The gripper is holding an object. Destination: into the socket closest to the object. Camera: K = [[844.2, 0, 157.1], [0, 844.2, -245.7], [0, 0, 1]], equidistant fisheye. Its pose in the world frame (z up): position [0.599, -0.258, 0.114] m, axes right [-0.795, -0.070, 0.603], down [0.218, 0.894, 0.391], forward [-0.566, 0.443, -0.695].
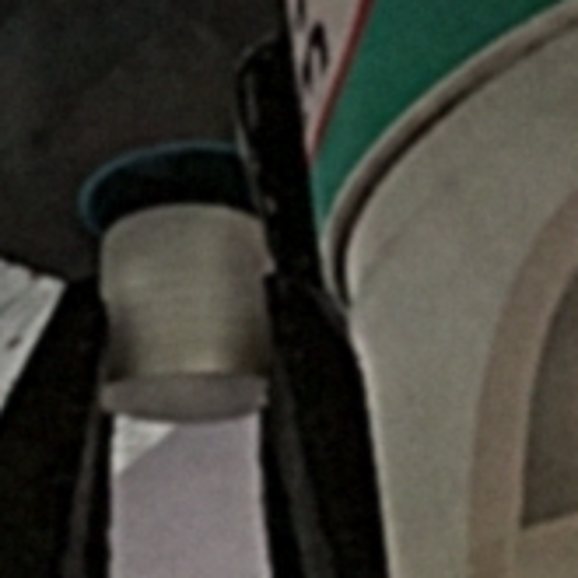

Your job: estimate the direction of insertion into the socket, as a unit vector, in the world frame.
[-0.56, 0.00, -0.83]
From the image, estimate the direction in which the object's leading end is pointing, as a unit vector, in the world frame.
[-0.61, -0.03, -0.79]
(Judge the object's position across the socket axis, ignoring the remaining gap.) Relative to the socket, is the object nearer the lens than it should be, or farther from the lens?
Farther
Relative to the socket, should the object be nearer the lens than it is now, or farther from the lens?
Nearer
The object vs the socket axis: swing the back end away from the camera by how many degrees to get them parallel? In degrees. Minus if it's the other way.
-1.2
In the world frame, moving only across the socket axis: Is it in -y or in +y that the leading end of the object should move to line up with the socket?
-y
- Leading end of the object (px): [187, 244]
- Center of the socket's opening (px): [185, 204]
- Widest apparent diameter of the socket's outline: 195 px
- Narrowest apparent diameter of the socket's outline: 101 px
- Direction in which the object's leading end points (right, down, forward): [0.01, -0.47, 0.88]
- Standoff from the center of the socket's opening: 4.8 mm
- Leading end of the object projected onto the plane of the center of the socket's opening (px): [184, 212]
